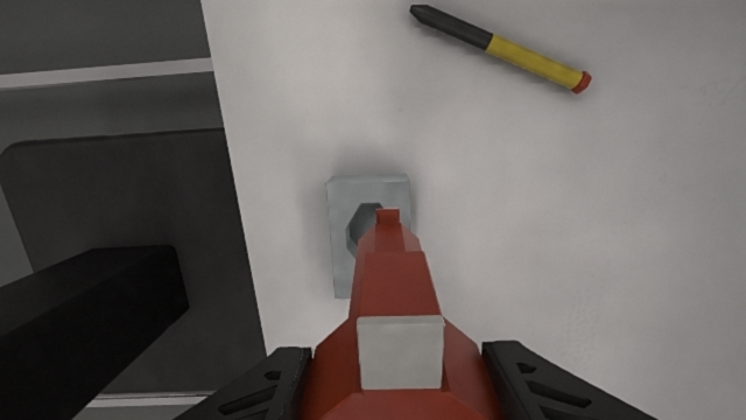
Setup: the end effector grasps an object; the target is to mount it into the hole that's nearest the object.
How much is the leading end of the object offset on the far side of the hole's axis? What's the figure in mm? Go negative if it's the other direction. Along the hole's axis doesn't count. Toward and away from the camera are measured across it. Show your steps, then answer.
Leading end at [388, 246], hole at [371, 237]
Gap along the axis ≈ 30.3 mm
Pushed straight in, it lands at [386, 220]
Its miss has a component of 17.5 px toward the camera
Scale that way ≈ 2.14 px/mm
Offset = 17.5 / 2.14 = 8.2 mm
So: -8.2
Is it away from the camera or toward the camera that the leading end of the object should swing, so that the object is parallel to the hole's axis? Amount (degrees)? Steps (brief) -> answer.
Leading end at [388, 246]
50 mm back along its center line: [396, 368]
If it were straight, that would be at [395, 344]
The difference has a component of 25.6 px away from the camera
At about 4.4 px/mm, that's 25.6 / 4.4 = 5.8 mm
Its rear end leans asin(5.8 / 50) = 7° that way, so its leading end points toward the camera
So: Away, 7°
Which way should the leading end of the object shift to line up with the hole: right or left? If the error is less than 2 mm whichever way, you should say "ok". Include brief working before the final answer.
Leading end at [388, 246], hole at [371, 237]
Gap along the axis ≈ 30.3 mm
Pushed straight in, it lands at [386, 220]
Its miss has a component of 15.0 px right
Scale that way ≈ 2.25 px/mm
Offset = 15.0 / 2.25 = 6.7 mm
So: Left
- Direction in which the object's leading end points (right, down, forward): [0.02, -0.37, 0.93]
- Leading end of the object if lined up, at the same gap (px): [369, 267]
